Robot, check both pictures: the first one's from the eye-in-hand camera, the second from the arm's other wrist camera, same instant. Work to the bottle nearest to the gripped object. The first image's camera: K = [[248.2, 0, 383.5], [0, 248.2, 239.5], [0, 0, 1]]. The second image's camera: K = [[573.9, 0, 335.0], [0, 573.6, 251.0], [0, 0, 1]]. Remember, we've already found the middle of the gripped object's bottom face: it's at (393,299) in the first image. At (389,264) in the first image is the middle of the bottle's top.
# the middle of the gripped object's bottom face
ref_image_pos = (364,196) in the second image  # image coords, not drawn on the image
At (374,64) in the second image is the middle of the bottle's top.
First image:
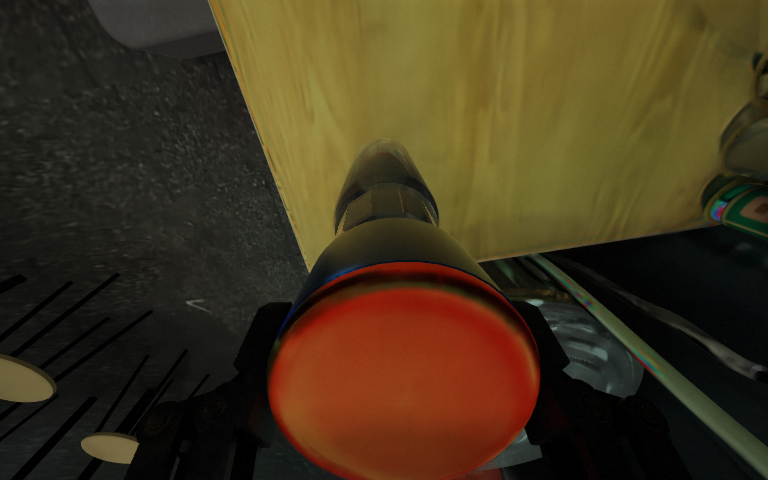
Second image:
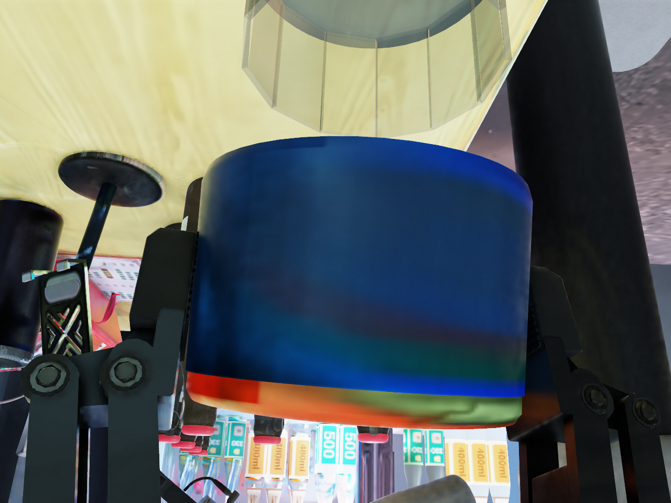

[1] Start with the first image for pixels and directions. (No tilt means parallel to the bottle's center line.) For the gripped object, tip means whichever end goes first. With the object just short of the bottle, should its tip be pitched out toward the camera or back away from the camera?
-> Out toward the camera
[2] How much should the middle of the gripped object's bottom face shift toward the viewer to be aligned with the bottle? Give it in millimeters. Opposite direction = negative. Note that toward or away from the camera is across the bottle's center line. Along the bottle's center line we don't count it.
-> -4.5
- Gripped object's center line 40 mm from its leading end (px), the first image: (404,397)
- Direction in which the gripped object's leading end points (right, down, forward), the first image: [-0.02, -0.30, 0.95]
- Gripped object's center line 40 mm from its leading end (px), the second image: (351,403)
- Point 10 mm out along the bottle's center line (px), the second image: (374,103)
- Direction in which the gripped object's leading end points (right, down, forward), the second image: [0.07, -0.98, 0.18]
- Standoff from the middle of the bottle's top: 29.1 mm
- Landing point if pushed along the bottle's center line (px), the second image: (366,78)
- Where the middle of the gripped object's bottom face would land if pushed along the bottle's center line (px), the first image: (390,256)
